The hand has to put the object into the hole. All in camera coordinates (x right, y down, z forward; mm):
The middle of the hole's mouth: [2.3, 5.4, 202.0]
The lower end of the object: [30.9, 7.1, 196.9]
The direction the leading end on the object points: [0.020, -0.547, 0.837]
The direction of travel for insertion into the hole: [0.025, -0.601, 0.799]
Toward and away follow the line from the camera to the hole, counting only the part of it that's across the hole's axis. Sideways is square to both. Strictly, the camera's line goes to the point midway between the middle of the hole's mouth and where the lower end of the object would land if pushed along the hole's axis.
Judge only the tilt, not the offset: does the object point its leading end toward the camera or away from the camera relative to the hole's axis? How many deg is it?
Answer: away, 4 degrees
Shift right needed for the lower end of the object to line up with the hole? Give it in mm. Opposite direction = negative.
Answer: -29
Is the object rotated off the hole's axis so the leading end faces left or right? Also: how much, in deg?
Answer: left, 1 degree
